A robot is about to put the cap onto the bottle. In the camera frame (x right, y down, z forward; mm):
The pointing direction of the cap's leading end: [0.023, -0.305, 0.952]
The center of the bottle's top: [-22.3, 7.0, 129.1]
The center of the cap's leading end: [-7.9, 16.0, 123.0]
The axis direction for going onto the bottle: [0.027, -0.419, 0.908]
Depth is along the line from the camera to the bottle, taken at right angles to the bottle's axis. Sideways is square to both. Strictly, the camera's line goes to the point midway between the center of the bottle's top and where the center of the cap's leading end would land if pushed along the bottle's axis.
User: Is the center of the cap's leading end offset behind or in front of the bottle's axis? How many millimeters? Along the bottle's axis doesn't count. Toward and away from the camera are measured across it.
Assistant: 1.4 mm behind
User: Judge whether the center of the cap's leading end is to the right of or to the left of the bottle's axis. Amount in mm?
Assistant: 15.5 mm right
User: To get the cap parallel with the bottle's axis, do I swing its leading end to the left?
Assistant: Yes
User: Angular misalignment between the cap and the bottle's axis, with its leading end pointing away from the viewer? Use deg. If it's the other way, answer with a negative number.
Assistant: +7
